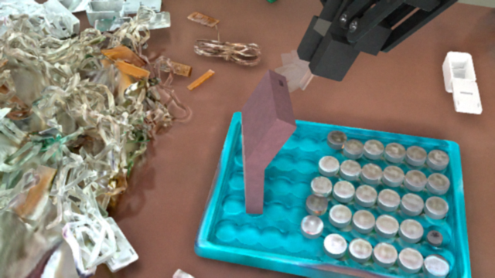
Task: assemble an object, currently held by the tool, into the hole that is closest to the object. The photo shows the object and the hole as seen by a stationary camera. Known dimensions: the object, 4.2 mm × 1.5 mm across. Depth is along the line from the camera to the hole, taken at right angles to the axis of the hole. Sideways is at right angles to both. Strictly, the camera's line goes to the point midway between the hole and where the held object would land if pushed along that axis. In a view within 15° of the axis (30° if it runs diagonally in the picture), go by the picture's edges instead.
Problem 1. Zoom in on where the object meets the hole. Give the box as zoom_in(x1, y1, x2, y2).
zoom_in(240, 30, 340, 130)
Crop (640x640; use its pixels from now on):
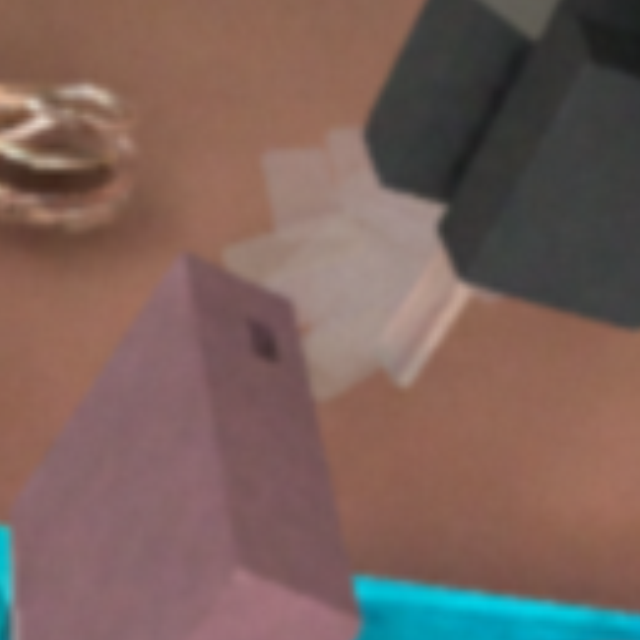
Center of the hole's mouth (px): (263, 341)
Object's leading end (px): (390, 369)
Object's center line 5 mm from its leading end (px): (425, 316)
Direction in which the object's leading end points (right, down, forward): [-0.45, 0.71, 0.54]
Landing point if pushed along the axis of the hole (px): (361, 408)
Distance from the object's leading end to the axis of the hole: 8.9 mm
